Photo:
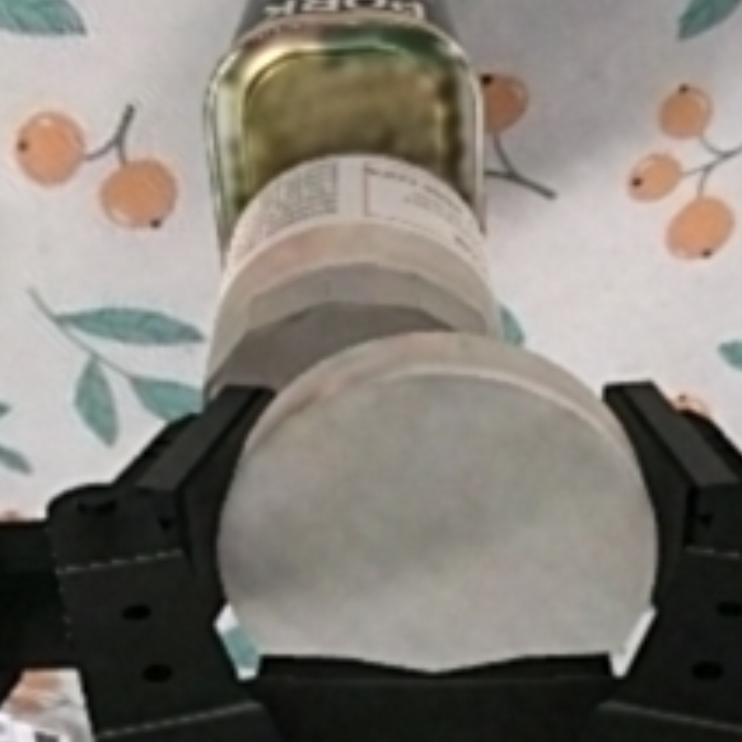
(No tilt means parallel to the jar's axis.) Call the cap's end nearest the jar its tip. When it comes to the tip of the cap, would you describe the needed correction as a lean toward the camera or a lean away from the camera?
Toward
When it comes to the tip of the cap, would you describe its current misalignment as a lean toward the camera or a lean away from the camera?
Away
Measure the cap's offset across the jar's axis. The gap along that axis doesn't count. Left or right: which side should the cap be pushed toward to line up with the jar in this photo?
left
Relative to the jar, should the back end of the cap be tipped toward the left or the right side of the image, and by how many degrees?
Toward the right side, 4 degrees
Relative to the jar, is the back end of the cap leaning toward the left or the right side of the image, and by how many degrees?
Toward the left side, 4 degrees
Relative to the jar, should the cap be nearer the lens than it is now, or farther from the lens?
Farther
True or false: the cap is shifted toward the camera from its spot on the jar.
True
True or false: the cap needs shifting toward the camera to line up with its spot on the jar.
False
